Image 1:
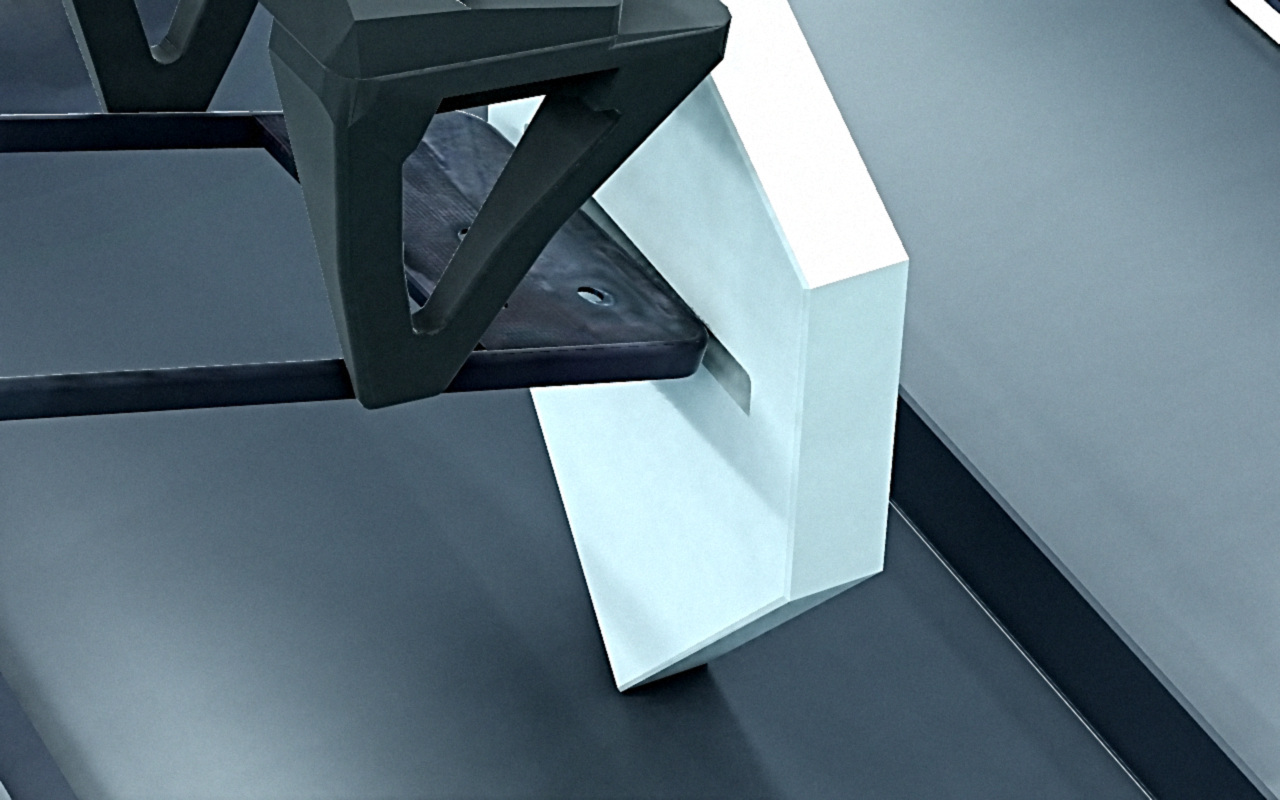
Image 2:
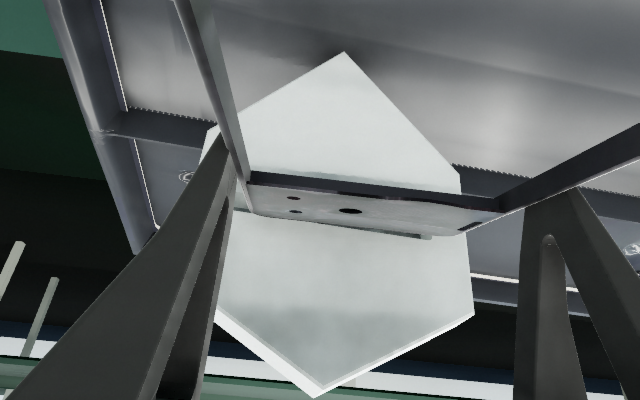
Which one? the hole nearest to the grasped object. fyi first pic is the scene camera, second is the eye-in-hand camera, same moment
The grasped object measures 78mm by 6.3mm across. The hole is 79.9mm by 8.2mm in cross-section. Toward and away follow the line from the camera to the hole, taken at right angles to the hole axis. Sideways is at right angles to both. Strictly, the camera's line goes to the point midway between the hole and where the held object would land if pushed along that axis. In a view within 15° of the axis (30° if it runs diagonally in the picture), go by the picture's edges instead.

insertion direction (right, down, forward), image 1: [0.88, -0.27, 0.39]
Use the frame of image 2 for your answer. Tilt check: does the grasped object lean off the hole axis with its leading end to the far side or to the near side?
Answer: far side
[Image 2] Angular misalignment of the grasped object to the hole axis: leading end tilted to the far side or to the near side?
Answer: far side
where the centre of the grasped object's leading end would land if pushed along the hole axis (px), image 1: (614, 230)
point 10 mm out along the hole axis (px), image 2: (339, 203)
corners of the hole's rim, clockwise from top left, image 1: (524, 118), (751, 377), (749, 417), (523, 158)
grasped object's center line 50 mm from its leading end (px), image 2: (380, 185)
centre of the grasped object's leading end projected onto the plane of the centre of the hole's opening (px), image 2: (351, 224)
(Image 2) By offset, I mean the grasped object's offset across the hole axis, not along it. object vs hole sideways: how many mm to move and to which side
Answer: 7 mm, left
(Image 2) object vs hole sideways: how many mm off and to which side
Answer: 7 mm, right
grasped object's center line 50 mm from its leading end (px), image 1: (344, 245)
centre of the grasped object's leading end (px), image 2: (353, 219)
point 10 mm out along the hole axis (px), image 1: (579, 279)
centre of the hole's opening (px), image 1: (633, 263)
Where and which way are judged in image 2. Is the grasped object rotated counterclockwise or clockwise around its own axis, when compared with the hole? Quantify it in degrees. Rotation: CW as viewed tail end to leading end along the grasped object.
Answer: counterclockwise, 1 degree
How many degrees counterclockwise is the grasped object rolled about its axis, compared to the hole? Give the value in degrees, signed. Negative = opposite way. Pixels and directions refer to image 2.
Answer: 1
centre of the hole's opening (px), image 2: (334, 216)
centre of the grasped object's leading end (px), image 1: (593, 236)
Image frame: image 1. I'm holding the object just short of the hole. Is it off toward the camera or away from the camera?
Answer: It's off away from the camera.
